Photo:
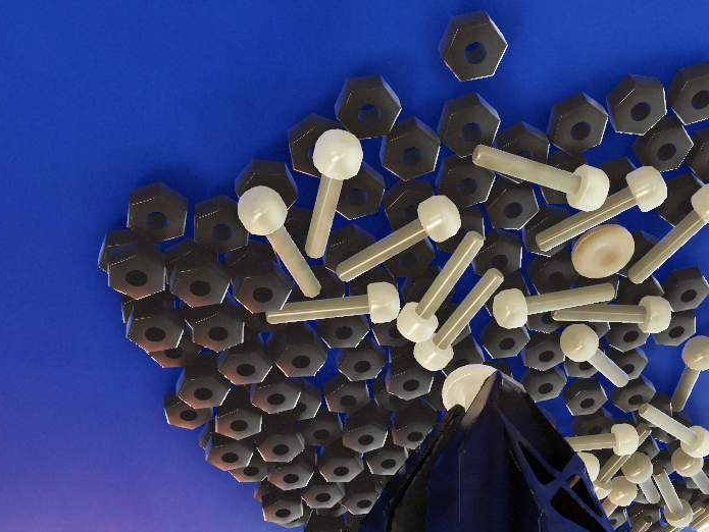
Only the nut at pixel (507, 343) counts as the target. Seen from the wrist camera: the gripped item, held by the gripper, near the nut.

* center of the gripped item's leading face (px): (476, 391)
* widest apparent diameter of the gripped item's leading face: 68 px
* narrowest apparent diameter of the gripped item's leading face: 52 px
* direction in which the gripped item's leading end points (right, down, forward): [0.04, -0.64, 0.77]
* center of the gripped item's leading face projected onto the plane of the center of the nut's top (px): (468, 360)
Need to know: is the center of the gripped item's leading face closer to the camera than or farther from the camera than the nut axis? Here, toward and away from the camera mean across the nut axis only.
farther
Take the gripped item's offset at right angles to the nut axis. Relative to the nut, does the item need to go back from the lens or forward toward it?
Forward toward the lens, 1.1 mm.
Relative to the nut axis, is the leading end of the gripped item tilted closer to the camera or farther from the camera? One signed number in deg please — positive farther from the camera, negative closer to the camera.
12
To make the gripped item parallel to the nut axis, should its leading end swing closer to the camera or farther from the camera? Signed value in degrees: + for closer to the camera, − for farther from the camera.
12
